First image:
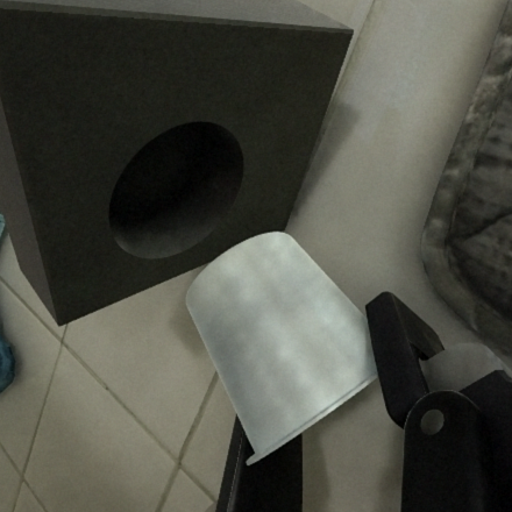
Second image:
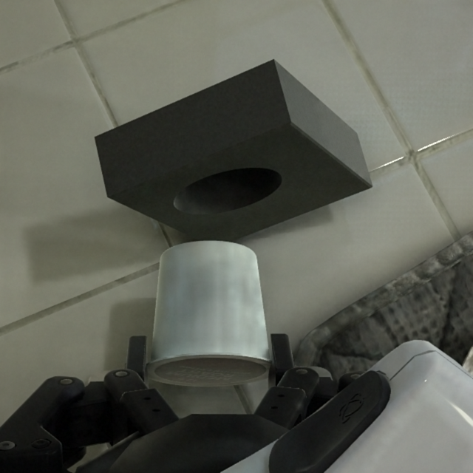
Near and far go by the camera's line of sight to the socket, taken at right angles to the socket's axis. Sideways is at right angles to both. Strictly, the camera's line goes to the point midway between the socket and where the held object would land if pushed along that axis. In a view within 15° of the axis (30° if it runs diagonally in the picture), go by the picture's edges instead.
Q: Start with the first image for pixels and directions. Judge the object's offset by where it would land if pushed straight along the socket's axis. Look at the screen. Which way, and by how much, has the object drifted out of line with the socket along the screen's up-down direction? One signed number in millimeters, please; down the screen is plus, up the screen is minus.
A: +4.1 mm
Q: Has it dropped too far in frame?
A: Yes
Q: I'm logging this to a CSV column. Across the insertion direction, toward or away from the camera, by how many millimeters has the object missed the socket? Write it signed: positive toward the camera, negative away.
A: -18.9
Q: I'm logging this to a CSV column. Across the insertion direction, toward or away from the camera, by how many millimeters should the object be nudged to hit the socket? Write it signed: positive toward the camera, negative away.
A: 18.9
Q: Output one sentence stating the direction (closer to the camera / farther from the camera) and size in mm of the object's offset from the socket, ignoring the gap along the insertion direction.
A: The object is 18.9 mm farther from the camera.
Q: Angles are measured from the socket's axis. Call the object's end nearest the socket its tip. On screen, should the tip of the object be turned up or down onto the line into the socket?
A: down
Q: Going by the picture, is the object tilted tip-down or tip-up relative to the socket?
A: tip-up
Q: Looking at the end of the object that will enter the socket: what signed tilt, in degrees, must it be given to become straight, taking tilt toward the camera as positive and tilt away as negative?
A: -4.7°
